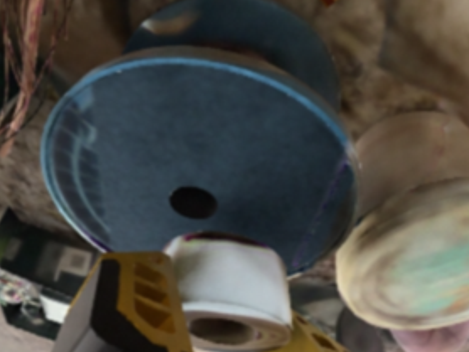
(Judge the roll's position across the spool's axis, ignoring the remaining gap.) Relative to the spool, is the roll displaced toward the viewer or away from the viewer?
Away from the viewer
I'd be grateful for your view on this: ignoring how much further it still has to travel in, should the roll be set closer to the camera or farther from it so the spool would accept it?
closer
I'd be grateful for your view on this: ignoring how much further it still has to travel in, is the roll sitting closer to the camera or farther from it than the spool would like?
farther
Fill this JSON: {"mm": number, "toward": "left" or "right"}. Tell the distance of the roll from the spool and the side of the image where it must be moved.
{"mm": 16, "toward": "left"}
